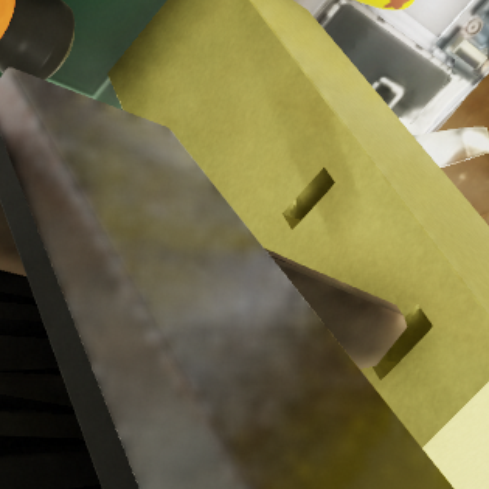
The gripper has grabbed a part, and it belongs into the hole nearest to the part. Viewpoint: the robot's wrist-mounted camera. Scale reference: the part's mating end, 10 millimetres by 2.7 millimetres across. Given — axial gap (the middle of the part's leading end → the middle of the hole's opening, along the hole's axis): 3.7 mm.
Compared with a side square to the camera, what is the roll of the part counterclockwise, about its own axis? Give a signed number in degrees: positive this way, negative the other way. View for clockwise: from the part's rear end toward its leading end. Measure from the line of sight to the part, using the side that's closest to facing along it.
-30
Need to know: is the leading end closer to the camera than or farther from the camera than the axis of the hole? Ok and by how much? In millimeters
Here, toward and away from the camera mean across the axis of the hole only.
0.6 mm closer
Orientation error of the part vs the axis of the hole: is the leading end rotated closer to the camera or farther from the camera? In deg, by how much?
8° closer
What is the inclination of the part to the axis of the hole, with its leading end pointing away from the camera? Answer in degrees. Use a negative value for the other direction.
-8
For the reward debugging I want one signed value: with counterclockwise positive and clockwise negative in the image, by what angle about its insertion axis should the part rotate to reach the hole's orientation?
-5°
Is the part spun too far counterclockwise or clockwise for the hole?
Counterclockwise
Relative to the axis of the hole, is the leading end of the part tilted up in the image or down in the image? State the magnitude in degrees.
5° down
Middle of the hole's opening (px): [399, 342]
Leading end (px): [388, 340]
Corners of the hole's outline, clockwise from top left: [417, 303], [433, 326], [380, 381], [366, 357]
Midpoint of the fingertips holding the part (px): [31, 200]
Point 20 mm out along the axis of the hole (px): [313, 324]
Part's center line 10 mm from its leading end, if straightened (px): [346, 332]
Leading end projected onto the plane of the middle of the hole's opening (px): [402, 343]
